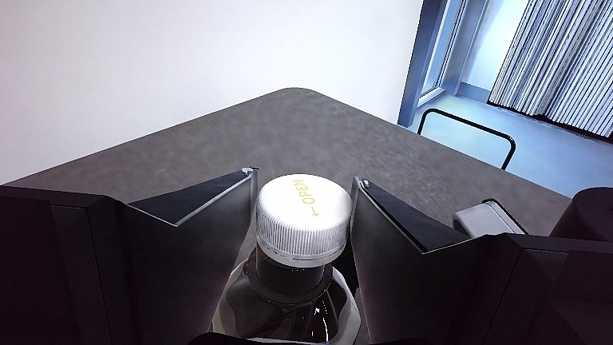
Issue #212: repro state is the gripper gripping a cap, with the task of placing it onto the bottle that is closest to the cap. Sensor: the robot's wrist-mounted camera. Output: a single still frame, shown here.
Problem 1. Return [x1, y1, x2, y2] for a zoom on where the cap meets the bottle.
[210, 160, 360, 310]
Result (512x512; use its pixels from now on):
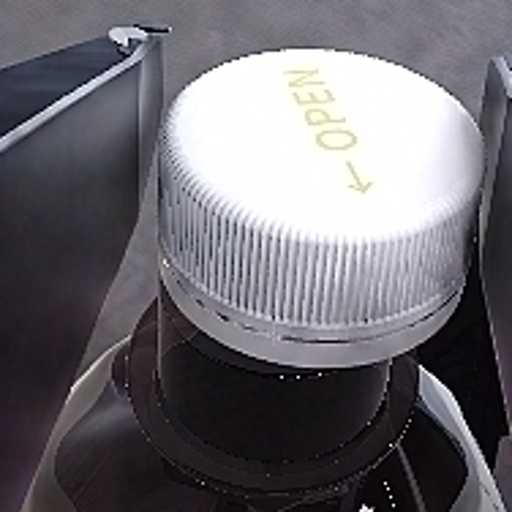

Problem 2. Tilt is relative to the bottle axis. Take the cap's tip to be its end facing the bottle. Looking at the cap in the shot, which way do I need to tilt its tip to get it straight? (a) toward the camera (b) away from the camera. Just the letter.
b

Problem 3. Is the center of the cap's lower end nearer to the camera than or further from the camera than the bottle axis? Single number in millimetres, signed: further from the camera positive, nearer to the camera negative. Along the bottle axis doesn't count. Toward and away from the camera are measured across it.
-0.2
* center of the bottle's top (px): (283,276)
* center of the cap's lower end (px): (312,255)
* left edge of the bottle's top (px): (159,263)
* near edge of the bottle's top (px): (271,378)
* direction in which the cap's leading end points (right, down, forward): [-0.08, 0.86, 0.50]
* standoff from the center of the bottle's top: 3.6 mm
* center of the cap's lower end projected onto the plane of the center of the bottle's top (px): (310,280)
